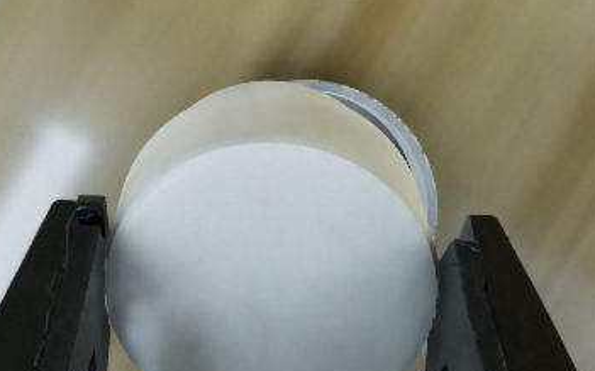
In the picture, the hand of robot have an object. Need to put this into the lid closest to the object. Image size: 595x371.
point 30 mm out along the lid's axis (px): [323, 240]
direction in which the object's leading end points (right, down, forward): [0.11, -0.37, 0.92]
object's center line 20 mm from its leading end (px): [268, 276]
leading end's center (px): [268, 193]

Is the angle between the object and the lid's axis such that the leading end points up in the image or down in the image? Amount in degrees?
up, 20 degrees

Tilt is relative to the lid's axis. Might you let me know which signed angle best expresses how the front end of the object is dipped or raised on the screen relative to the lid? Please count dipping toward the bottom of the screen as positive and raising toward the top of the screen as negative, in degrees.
-20°
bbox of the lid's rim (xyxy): [188, 90, 427, 327]
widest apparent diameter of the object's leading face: 240 px
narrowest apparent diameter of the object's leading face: 215 px

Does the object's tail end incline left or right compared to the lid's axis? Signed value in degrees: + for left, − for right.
+1
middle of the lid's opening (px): [305, 209]
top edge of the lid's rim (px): [306, 89]
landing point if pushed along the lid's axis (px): [266, 186]

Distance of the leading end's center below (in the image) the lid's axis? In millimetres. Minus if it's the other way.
-2.9

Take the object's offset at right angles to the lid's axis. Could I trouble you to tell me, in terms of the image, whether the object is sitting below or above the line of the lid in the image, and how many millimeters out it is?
Above, 2.9 mm

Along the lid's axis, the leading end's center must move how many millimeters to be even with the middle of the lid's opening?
Hard to tell when looking along the axis: about 0 to 14 mm. A side view would settle it.
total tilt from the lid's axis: 20 degrees
